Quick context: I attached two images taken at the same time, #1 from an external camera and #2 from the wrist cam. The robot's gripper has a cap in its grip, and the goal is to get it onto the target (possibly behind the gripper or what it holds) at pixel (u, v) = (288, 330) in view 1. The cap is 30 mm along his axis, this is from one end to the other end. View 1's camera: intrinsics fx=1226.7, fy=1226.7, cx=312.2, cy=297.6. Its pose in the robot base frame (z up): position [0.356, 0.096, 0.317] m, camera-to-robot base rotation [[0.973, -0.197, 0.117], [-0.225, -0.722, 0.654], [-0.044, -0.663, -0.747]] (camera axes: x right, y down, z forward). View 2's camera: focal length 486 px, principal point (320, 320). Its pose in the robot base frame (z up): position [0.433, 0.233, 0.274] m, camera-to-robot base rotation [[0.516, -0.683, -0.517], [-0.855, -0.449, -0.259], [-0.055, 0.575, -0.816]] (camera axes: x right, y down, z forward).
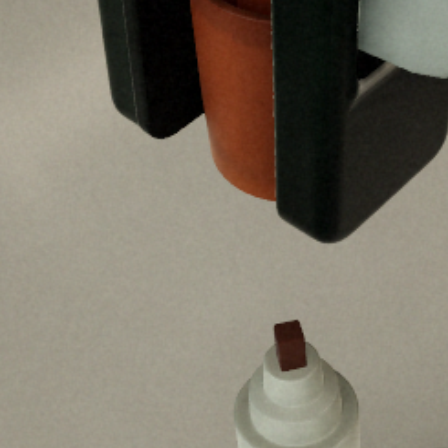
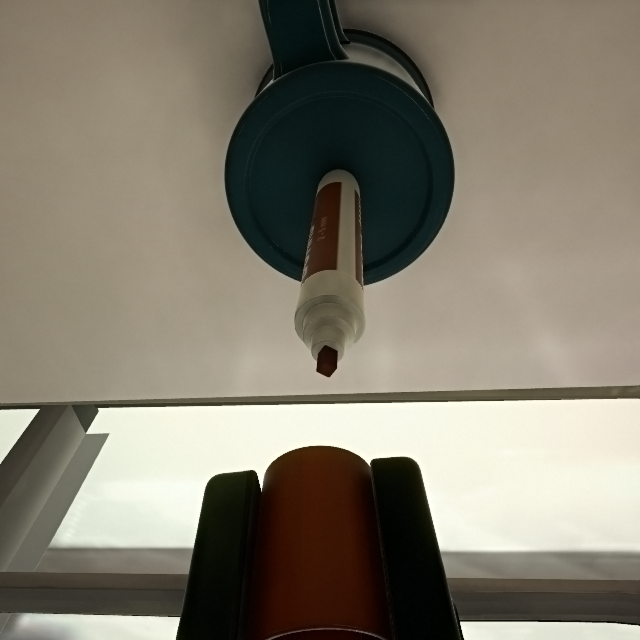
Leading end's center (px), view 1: (290, 144)
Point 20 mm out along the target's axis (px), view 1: (279, 222)
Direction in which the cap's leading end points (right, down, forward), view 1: [0.00, 0.61, 0.79]
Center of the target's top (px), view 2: (326, 370)
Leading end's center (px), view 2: (318, 480)
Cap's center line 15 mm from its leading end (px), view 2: (320, 572)
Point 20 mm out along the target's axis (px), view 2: (321, 441)
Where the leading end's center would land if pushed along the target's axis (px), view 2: (326, 360)
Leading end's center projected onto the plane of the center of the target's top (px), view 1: (303, 319)

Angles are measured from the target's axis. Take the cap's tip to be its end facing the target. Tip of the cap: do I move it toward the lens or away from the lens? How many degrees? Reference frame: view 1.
Toward the lens, 4°

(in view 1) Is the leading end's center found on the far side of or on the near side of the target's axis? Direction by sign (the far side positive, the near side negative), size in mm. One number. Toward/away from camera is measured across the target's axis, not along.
1.7

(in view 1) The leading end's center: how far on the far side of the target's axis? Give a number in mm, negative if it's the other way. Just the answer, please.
1.7

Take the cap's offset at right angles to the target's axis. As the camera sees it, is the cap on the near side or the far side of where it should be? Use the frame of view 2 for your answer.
the near side
